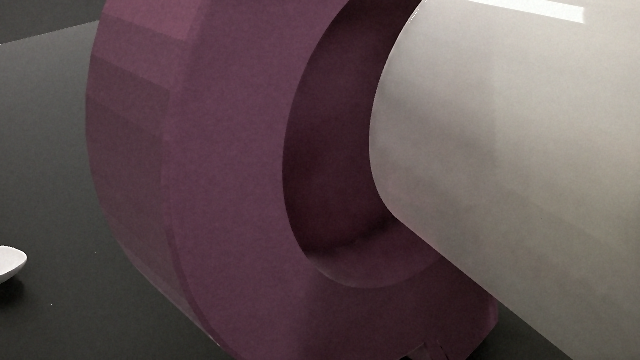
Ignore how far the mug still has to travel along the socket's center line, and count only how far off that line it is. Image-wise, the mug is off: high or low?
High

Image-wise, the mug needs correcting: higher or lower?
Lower

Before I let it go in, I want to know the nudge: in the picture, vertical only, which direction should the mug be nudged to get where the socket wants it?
Down

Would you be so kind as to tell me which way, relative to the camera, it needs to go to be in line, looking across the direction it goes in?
Toward the camera

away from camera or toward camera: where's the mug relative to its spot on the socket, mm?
away from camera, 11.6 mm

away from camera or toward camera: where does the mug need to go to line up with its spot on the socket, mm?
toward camera, 11.6 mm

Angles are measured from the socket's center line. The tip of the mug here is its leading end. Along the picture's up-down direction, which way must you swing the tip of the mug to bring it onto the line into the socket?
Downward

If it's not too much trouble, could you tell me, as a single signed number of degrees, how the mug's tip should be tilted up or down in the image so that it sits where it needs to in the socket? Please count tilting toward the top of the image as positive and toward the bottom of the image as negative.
-5.6°

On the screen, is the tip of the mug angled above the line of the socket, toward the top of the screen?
Yes
